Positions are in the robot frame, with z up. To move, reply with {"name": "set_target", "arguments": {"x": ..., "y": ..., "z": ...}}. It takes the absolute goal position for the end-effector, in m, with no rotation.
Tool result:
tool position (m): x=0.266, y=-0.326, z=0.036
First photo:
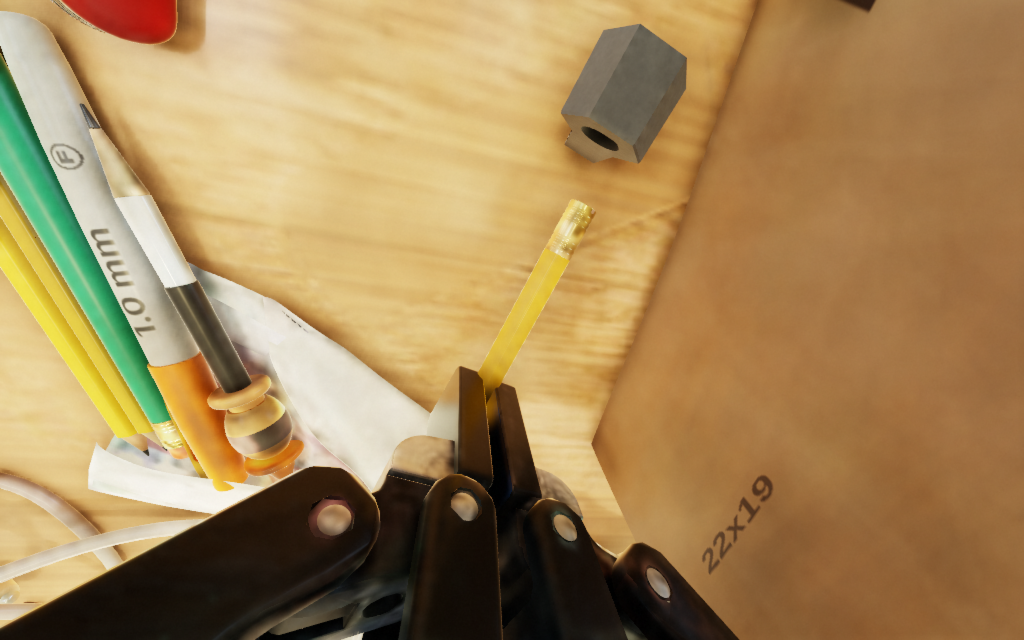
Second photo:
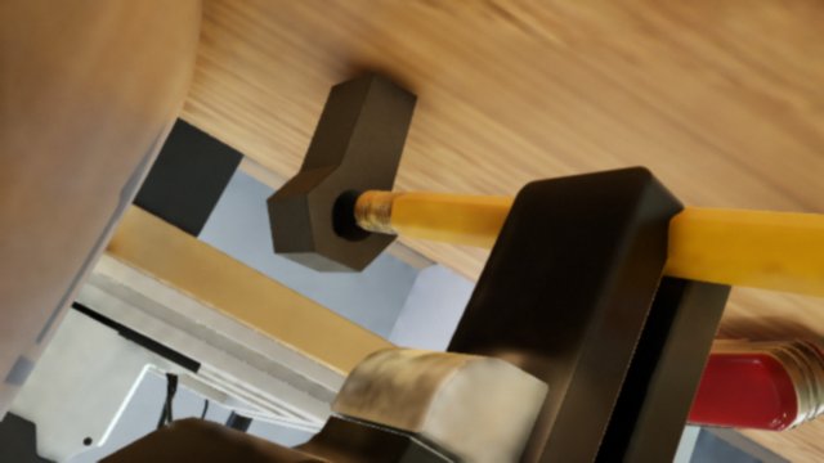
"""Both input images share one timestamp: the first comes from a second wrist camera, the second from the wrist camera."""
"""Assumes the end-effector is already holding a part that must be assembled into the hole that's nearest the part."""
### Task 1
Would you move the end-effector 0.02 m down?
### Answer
{"name": "set_target", "arguments": {"x": 0.266, "y": -0.326, "z": 0.016}}
